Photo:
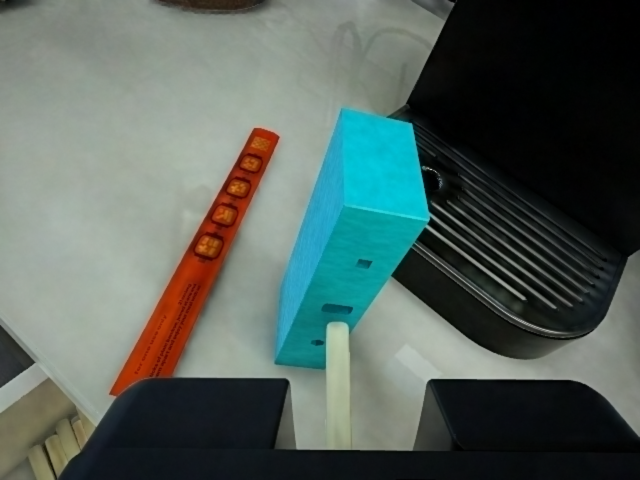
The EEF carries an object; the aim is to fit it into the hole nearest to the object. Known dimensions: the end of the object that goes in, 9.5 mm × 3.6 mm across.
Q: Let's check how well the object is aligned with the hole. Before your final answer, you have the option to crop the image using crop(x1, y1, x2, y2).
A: crop(260, 280, 400, 420)
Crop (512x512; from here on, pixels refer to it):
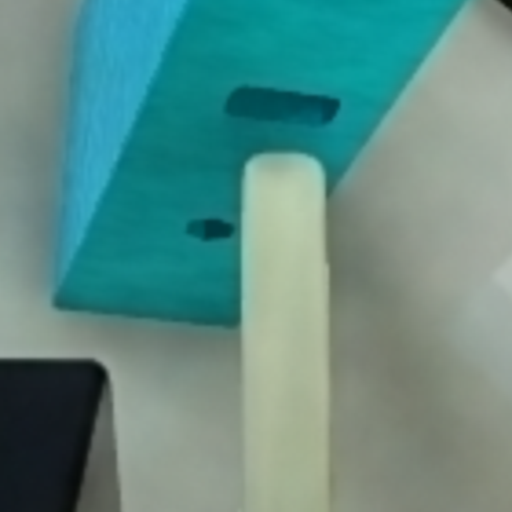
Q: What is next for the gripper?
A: Roll the object 14° clockwise, as seen from its rear end. Then push it straight in.
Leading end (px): (283, 156)
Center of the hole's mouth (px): (281, 106)
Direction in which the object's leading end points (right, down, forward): [0.01, -0.80, 0.59]
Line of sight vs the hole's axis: 61°
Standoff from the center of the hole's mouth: 6.7 mm
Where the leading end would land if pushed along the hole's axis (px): (282, 105)
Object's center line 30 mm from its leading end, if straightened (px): (286, 417)
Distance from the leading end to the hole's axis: 0.4 mm
